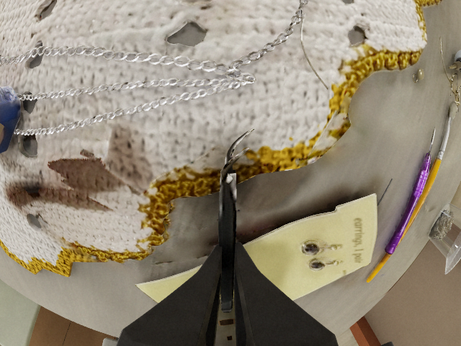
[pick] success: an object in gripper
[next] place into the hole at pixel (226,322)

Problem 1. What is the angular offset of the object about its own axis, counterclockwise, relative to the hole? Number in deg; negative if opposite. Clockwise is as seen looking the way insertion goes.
-8
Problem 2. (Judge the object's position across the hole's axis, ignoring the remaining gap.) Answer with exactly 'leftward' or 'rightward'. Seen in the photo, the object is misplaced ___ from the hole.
rightward
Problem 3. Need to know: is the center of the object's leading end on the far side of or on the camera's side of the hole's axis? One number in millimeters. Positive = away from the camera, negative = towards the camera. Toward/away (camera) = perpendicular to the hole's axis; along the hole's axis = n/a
7
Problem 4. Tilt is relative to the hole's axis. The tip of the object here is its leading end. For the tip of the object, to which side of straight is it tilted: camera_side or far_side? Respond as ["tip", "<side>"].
["tip", "camera_side"]
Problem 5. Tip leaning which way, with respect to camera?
Toward the camera.
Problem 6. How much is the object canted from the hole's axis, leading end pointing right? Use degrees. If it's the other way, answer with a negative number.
-5
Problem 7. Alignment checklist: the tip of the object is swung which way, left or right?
left
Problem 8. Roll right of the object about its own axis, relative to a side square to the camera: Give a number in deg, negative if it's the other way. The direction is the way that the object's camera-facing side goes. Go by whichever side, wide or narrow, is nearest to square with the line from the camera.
1
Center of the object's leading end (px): (226, 311)
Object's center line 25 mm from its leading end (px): (227, 292)
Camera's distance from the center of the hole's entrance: 16.2 cm
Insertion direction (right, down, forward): [0.06, 0.92, 0.39]
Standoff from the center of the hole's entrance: 5 mm
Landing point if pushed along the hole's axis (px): (227, 314)
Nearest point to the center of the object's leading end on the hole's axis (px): (226, 319)
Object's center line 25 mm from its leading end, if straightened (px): (223, 294)
